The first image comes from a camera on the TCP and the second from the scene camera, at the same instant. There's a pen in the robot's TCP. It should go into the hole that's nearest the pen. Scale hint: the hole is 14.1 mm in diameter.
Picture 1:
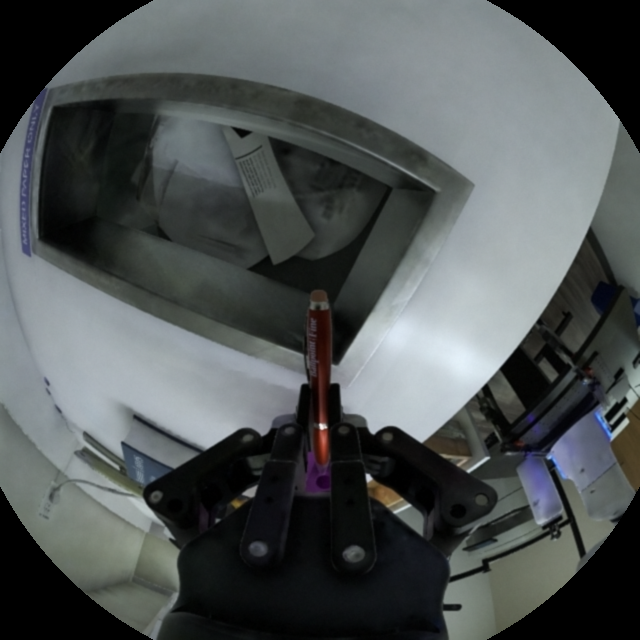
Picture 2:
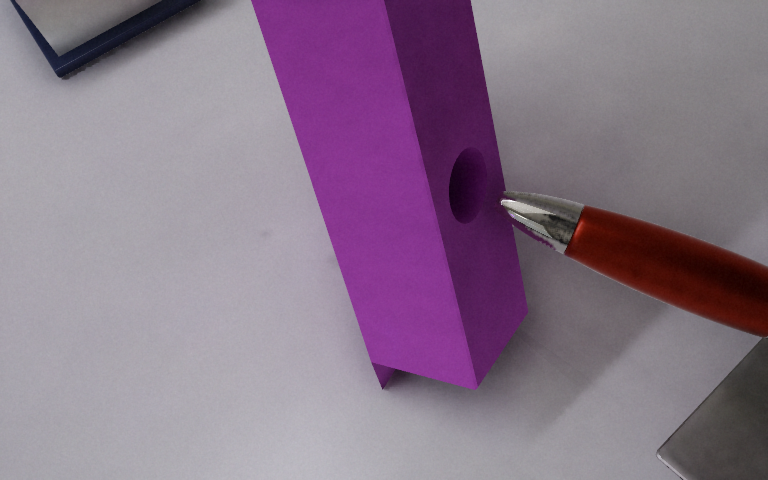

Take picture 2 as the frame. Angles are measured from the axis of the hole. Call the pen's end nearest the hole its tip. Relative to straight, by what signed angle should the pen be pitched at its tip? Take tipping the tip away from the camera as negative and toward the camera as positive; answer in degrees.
-24°
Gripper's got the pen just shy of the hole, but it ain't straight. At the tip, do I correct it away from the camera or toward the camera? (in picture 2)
Away
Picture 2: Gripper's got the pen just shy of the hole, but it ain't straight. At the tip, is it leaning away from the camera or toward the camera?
Toward
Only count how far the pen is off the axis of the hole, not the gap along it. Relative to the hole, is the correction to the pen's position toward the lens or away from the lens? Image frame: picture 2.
Toward the lens
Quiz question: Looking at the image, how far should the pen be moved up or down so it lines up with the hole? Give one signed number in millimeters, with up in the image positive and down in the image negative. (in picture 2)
+2.0 mm
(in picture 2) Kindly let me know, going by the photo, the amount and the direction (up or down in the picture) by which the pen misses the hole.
Down, 2.0 mm
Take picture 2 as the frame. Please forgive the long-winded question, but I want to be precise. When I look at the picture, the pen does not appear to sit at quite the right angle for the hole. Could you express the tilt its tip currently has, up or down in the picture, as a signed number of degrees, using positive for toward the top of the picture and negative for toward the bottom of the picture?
+15°
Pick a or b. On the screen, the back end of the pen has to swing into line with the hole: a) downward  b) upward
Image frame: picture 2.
b
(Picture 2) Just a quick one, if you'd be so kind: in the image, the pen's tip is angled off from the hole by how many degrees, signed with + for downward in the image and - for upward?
-15°
